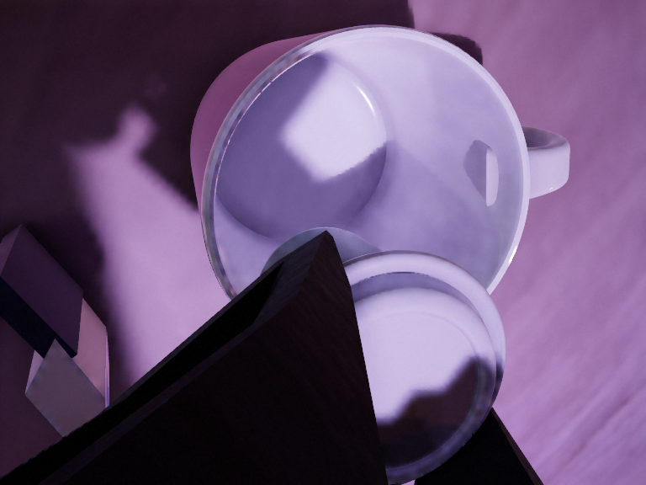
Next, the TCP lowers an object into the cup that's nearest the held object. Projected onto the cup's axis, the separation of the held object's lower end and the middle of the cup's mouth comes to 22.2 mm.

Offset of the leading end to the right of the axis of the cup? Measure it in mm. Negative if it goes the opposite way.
-21
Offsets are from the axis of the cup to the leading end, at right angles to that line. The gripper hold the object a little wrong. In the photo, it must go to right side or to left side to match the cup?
Right side
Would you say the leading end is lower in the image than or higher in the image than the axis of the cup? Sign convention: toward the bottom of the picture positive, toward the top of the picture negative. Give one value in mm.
8
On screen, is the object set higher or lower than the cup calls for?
lower
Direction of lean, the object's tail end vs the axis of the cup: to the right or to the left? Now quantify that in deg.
0°
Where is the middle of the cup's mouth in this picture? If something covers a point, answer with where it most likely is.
(378, 208)
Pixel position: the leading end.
(318, 286)
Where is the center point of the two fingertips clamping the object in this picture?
(394, 326)
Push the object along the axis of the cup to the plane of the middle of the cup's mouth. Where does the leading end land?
(290, 250)
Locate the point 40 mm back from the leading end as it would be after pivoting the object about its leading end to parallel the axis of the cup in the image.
(397, 388)
